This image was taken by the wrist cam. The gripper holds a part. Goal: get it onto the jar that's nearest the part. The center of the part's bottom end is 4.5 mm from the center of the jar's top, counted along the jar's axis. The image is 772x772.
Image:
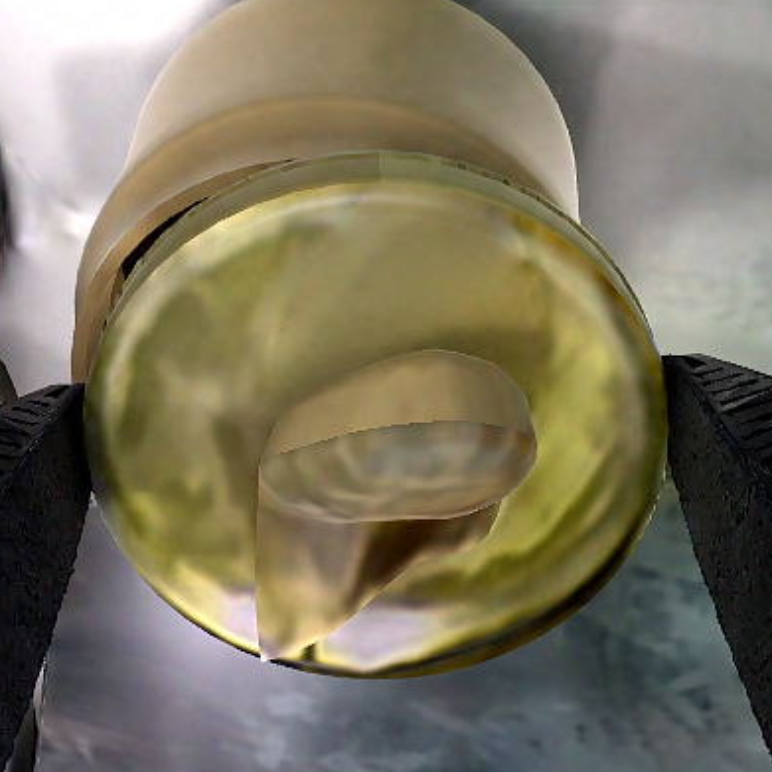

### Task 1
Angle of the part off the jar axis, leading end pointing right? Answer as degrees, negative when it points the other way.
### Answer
-2

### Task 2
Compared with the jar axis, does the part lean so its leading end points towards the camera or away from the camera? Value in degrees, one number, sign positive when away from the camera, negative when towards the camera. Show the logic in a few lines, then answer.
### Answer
Leading end at x=375, y=422
30 mm back along its center line: x=376, y=541
If it were straight, that would be at x=364, y=555
The difference has a component of 14.1 px towards the camera
At about 5.93 px/mm, that's 14.1 / 5.93 = 2.4 mm
Its rear end leans asin(2.4 / 30) = 5° that way, so its leading end points away from the camera
So: +5

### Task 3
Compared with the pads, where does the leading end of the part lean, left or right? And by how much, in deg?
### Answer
0°

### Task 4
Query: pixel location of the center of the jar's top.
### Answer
x=328, y=400

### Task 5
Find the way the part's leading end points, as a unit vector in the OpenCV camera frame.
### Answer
[0.01, -0.49, 0.87]

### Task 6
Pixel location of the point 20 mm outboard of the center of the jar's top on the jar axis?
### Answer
x=317, y=481

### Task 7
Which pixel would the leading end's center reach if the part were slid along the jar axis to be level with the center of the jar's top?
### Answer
x=376, y=405
